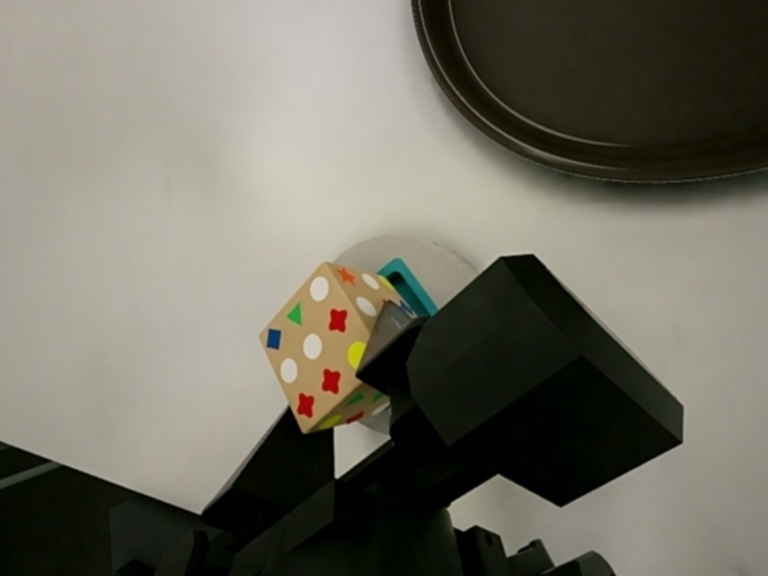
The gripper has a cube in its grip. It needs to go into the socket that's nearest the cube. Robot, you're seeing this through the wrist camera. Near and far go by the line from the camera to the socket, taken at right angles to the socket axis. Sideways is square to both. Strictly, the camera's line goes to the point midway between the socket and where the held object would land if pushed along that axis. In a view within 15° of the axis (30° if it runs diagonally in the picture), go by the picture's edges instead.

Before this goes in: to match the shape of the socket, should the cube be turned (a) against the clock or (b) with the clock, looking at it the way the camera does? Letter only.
b
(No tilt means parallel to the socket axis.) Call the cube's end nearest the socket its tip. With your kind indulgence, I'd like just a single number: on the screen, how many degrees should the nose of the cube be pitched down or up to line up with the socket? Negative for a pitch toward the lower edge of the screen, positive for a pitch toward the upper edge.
+10°
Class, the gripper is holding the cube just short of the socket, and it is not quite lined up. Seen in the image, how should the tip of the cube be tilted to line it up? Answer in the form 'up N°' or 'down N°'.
up 10°
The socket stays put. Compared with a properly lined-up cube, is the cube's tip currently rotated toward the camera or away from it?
The tip is rotated 3° toward the camera.
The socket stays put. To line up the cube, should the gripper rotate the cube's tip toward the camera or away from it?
Rotate the tip 3° away from the camera.
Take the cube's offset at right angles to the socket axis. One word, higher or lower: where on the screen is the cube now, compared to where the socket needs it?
lower
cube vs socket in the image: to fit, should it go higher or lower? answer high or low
high
